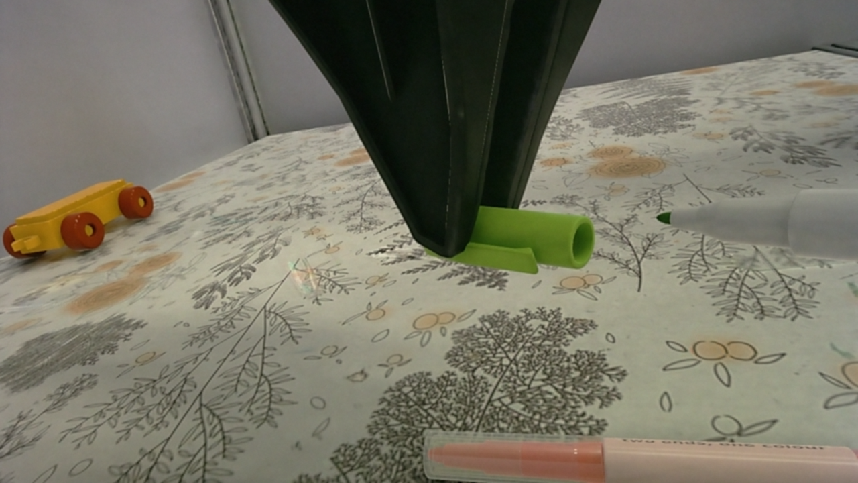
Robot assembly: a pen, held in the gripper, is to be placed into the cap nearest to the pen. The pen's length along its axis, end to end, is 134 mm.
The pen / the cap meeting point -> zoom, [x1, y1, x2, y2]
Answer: [458, 0, 858, 400]
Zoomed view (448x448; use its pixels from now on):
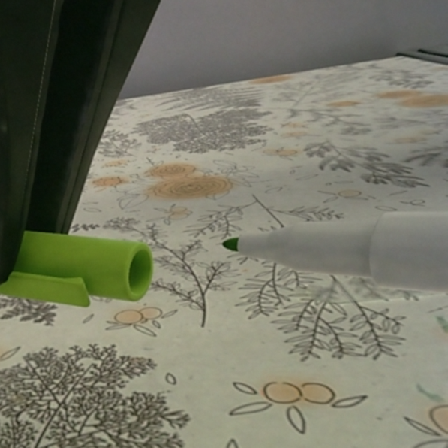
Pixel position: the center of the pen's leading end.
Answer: x=222, y=243
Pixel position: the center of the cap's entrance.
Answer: x=139, y=272
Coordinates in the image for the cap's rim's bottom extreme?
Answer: x=136, y=295
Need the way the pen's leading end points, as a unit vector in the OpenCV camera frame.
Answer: [-0.59, -0.07, 0.80]
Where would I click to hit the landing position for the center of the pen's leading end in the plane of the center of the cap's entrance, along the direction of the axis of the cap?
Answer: x=142, y=236
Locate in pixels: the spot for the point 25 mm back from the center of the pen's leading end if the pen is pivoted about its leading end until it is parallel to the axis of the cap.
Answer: x=406, y=259
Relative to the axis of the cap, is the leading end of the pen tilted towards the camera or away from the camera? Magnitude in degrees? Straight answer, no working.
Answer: Away, 12°
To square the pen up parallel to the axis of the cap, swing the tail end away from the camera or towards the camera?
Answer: Away
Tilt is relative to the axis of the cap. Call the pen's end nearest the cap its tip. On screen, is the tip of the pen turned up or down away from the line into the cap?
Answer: down
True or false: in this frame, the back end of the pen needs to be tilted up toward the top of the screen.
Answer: False
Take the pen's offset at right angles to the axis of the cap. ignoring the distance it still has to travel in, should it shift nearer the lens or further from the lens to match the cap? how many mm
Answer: further from the lens, 1 mm
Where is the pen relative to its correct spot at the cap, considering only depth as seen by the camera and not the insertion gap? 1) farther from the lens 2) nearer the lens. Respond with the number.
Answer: 2
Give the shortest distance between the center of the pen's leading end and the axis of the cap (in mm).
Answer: 7 mm
